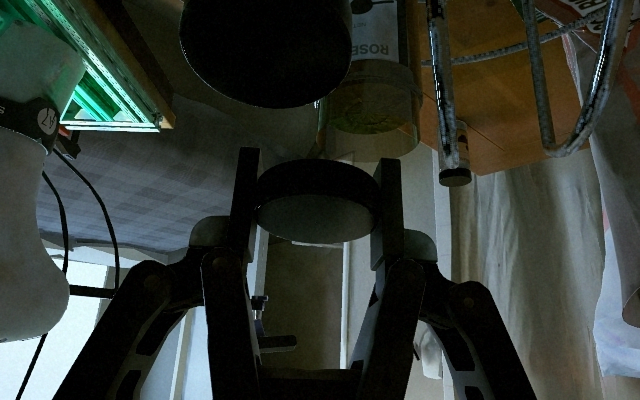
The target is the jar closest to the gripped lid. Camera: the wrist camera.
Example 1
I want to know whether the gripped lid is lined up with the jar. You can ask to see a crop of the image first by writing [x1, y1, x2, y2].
[160, 50, 460, 350]
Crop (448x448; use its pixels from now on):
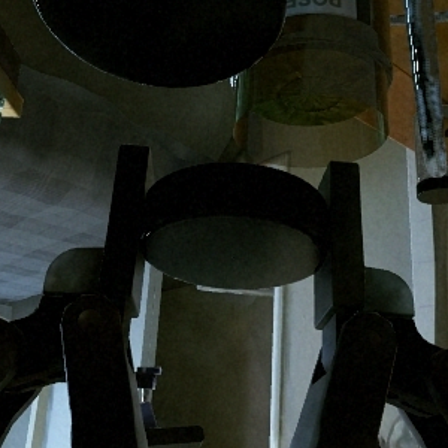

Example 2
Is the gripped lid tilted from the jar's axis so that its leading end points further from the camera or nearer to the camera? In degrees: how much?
8° further

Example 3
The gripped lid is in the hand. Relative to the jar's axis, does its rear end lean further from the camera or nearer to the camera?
Nearer

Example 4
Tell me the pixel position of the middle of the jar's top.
x=309, y=92

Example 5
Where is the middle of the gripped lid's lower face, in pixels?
x=235, y=211

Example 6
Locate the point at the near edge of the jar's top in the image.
x=315, y=49

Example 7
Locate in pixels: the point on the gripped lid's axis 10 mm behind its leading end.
x=233, y=248

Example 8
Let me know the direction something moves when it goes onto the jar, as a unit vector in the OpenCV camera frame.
[0.04, -0.95, 0.32]

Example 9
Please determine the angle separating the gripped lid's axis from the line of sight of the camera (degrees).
62

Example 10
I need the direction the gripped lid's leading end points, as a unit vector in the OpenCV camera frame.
[0.04, -0.89, 0.46]

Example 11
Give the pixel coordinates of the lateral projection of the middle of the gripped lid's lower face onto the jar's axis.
x=309, y=214

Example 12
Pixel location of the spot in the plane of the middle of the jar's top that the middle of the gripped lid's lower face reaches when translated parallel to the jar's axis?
x=241, y=89

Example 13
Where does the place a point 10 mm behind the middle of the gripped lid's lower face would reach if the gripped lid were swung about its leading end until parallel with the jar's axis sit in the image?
x=233, y=250

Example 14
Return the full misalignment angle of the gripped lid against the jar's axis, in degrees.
8
